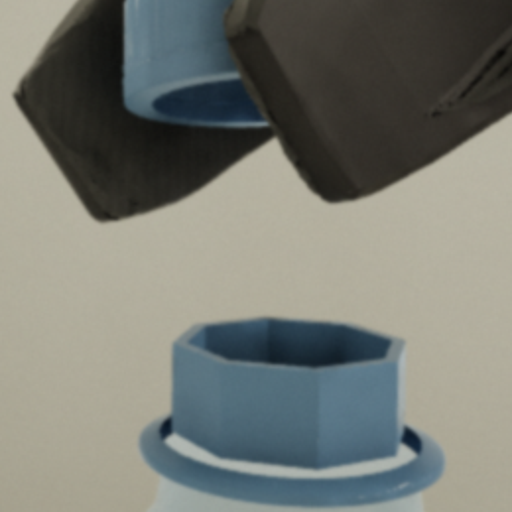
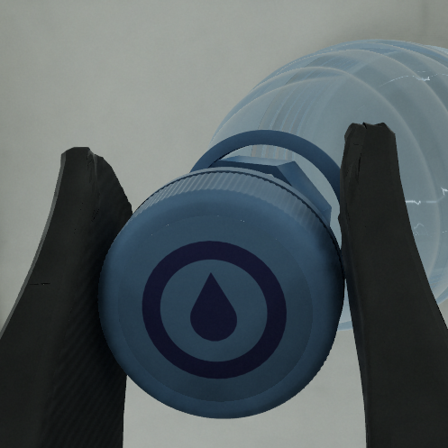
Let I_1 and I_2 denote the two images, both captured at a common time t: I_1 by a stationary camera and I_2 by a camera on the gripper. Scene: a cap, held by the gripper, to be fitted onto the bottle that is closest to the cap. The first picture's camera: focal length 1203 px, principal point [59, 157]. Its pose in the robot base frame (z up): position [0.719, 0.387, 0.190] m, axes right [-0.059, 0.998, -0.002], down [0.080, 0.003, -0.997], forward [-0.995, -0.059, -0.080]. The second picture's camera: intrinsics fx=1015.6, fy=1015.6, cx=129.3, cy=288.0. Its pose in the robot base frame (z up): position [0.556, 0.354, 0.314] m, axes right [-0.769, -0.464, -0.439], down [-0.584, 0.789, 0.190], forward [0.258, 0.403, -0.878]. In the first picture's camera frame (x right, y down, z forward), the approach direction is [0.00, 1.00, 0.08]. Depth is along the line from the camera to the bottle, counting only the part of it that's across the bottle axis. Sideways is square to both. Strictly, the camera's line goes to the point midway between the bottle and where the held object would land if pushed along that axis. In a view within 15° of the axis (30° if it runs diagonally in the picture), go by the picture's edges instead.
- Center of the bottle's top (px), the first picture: [289, 341]
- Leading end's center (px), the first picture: [262, 101]
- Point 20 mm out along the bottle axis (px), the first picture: [291, 158]
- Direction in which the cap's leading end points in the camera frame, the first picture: [0.01, 0.99, -0.16]
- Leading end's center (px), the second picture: [228, 279]
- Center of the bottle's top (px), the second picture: [240, 235]
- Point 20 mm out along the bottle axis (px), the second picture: [193, 255]
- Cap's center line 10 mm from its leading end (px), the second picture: [217, 302]
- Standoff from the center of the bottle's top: 25.8 mm
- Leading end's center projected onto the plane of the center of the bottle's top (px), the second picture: [285, 249]
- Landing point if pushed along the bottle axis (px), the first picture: [259, 326]
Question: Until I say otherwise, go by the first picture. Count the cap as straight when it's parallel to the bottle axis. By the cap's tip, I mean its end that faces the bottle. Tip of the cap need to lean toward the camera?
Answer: No
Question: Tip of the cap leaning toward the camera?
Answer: Yes
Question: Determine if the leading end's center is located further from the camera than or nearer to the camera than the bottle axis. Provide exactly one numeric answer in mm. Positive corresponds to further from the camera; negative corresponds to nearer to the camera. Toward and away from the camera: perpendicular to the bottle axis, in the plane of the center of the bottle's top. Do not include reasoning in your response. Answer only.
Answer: +7.1
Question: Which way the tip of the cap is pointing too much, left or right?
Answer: It points too much to the right.
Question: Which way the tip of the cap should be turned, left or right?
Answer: It should be turned to the left.
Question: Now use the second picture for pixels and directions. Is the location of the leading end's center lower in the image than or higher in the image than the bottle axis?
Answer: Lower
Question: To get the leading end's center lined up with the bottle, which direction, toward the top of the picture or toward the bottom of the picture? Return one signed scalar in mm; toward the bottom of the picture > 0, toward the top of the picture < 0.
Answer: -5.2
